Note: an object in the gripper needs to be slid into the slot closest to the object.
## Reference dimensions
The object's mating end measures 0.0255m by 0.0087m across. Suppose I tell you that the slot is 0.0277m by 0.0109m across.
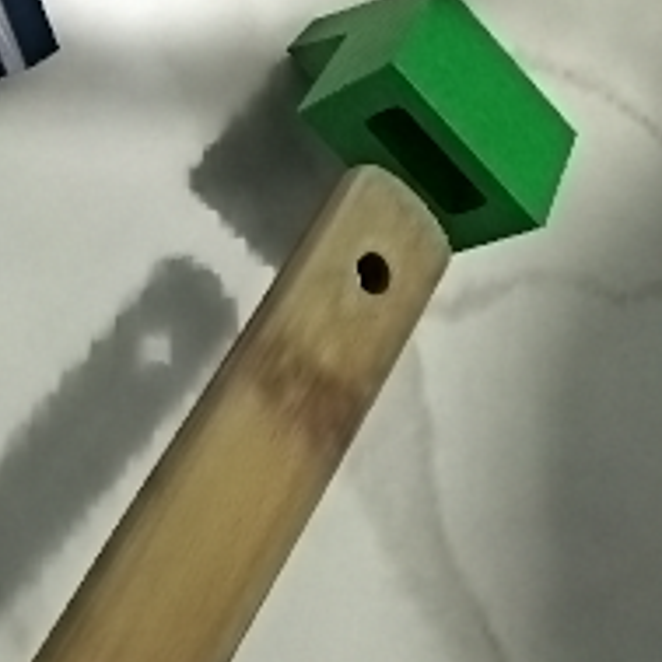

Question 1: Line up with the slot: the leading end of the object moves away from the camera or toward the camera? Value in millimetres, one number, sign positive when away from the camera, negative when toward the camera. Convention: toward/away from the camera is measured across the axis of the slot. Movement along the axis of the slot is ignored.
1
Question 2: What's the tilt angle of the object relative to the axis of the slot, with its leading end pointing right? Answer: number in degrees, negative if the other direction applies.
3
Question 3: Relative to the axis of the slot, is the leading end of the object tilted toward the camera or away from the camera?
toward
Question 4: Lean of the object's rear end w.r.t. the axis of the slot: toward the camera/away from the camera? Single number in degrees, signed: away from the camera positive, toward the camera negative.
5
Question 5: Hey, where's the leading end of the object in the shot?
x=404, y=197
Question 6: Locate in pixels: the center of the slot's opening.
x=425, y=162
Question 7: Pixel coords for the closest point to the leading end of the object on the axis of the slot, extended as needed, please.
x=406, y=200
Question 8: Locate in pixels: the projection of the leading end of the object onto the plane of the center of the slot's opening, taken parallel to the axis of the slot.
x=423, y=159
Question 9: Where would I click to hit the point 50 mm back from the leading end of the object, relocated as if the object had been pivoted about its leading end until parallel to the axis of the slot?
x=291, y=423
